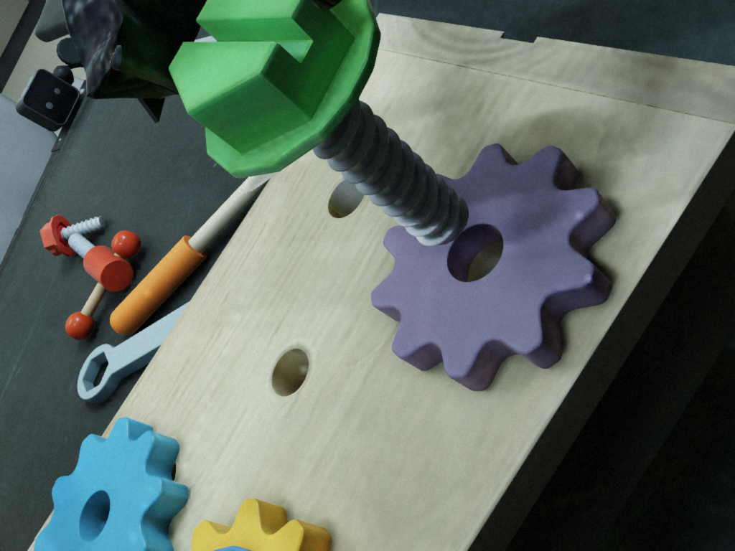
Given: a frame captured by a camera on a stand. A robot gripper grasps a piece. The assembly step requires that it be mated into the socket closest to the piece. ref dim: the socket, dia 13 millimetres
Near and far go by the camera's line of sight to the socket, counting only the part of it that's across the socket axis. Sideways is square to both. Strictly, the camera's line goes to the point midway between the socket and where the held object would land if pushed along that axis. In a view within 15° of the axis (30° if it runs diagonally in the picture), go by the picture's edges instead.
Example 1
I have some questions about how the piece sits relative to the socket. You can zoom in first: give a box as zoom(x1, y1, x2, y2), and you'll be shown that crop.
zoom(230, 40, 550, 360)
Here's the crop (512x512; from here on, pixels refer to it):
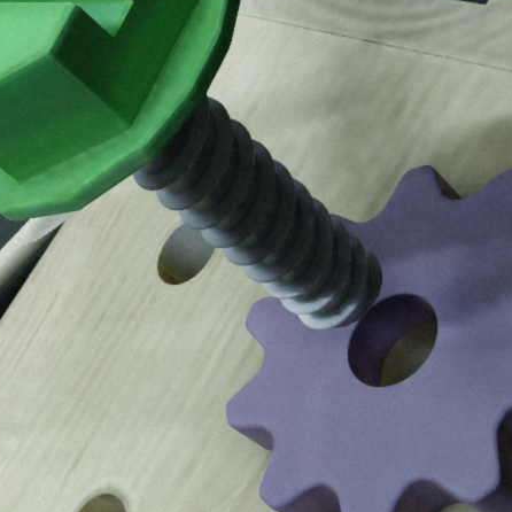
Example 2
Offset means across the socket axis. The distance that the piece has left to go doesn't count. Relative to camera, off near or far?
Far
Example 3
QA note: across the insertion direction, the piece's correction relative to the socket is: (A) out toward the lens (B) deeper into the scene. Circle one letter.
A
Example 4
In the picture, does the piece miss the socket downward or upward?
It misses upward in the picture.
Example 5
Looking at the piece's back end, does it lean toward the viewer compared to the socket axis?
yes
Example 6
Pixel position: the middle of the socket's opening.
[391, 339]
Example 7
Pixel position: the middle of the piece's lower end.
[345, 288]
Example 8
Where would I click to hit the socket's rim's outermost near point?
[421, 365]
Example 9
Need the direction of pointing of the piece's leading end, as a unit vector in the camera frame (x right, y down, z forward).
[0.58, 0.41, 0.70]
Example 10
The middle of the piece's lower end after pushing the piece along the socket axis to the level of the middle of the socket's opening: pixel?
[390, 327]
